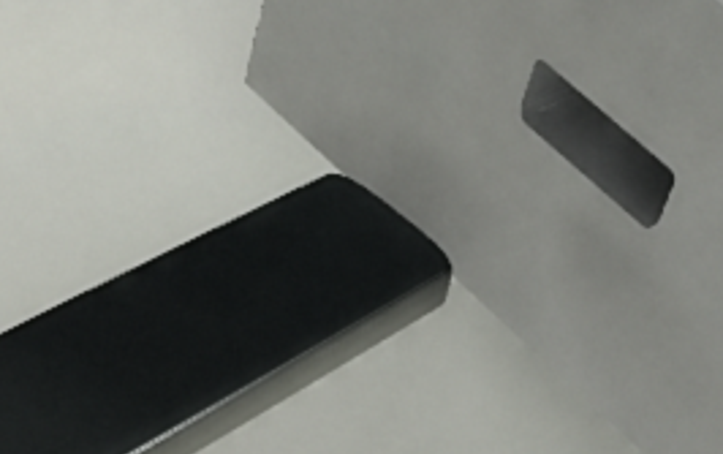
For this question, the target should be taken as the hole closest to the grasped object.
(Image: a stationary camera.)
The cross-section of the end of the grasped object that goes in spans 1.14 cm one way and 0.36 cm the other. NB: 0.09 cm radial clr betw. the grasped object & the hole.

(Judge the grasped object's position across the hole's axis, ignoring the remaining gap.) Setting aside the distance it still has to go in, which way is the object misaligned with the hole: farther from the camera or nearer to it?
Farther
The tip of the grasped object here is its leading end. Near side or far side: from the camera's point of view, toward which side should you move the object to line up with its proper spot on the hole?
Near side
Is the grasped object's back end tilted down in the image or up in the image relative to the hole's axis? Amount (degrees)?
down, 4 degrees
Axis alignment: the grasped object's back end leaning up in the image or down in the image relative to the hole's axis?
down
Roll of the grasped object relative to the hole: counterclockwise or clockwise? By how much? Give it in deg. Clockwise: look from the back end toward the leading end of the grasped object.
counterclockwise, 3 degrees
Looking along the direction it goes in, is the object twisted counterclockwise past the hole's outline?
Yes.
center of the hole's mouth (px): x=595, y=145
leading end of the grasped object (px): x=396, y=232
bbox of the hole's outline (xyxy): [517, 55, 677, 235]
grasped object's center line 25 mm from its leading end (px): x=66, y=415
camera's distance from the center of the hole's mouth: 14.8 cm
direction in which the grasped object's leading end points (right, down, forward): [0.61, -0.37, 0.70]
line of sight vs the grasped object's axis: 54 degrees
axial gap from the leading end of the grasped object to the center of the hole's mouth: 16 mm
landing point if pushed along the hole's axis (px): x=570, y=152
